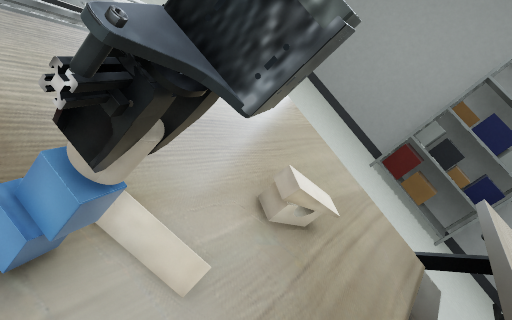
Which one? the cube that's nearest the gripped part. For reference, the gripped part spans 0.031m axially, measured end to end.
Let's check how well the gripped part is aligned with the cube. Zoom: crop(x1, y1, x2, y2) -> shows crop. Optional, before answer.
crop(0, 100, 180, 280)
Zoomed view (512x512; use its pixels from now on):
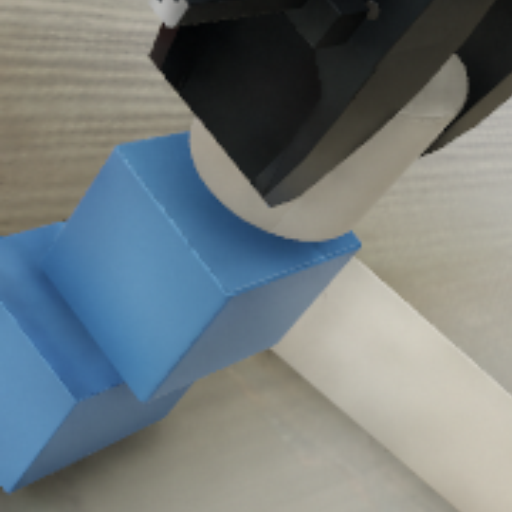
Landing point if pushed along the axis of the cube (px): (274, 178)
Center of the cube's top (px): (247, 197)
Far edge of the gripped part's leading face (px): (316, 121)
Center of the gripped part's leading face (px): (282, 168)
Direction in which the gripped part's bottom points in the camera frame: [-0.68, 0.60, 0.43]
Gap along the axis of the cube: 2.6 mm

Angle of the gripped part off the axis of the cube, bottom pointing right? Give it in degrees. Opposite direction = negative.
-1.2
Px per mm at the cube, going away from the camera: 4.6

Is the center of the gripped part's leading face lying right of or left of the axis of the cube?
Right

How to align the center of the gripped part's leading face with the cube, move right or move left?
Left

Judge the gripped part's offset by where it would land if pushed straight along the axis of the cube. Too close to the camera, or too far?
Too far.

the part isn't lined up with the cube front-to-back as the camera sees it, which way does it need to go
forward, toward the camera

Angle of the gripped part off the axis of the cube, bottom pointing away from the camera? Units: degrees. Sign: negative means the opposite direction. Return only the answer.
+0.4
